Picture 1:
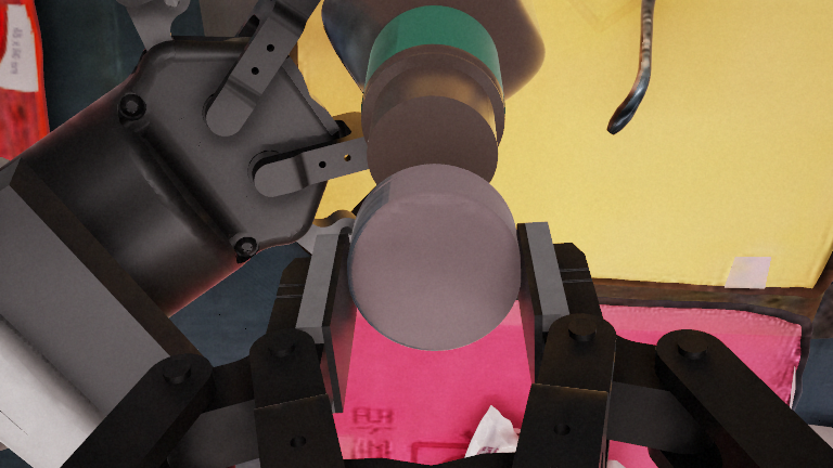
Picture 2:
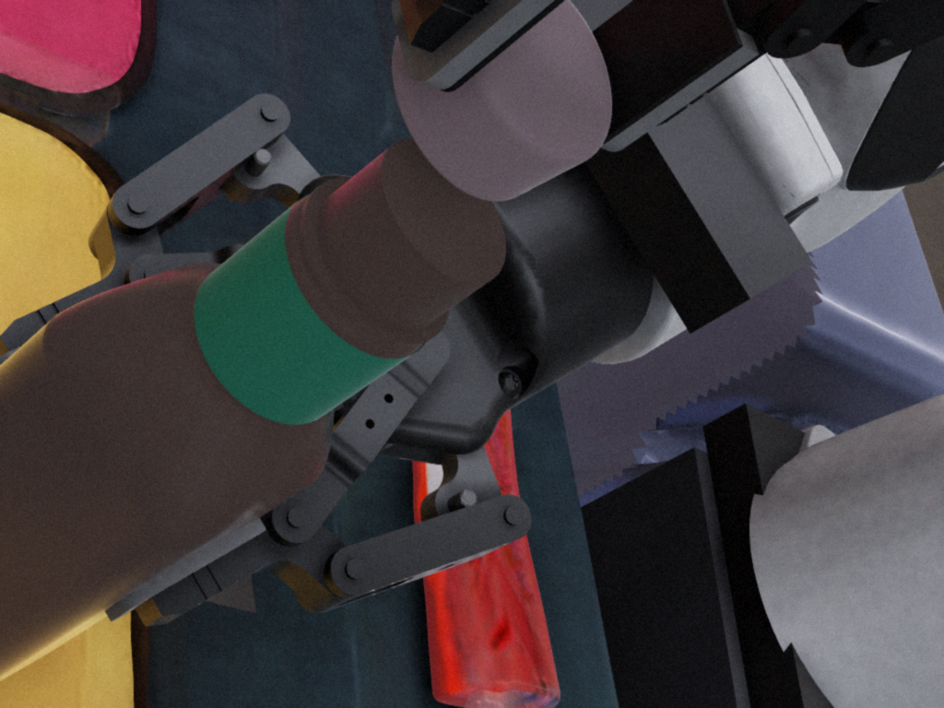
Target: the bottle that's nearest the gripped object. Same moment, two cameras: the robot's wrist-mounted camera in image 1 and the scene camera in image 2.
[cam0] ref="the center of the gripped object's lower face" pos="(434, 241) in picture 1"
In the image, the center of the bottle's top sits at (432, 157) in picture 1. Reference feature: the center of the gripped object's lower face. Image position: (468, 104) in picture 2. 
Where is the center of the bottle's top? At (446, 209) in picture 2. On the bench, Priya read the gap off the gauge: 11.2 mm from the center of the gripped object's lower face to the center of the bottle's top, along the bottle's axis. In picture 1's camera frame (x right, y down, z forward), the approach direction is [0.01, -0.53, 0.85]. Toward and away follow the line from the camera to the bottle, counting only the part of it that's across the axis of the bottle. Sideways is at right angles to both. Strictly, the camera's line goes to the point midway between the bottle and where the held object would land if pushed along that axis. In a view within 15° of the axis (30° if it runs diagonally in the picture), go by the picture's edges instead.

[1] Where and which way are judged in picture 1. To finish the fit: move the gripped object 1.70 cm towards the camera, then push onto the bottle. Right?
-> No. Swing the gripped object's tail end 10.2° away from the camera, pivoting on its leading end. Then make that move, and slide it straight on.
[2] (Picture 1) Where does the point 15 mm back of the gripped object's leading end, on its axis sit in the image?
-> (434, 266)
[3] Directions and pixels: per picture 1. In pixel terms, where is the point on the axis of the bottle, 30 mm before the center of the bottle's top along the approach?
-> (432, 221)
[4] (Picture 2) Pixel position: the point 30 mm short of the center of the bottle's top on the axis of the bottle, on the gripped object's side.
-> (559, 124)
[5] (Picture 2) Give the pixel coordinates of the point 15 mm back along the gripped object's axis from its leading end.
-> (525, 72)
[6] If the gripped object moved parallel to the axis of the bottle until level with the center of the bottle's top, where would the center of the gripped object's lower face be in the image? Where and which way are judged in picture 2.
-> (429, 135)
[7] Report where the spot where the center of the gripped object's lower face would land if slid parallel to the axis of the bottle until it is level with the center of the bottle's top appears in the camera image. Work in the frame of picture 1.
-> (434, 217)
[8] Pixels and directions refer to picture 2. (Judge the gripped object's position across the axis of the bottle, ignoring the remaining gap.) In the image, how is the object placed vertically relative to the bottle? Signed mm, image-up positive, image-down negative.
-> +13.0 mm
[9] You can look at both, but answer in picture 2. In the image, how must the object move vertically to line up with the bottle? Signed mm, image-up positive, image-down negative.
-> -13.0 mm
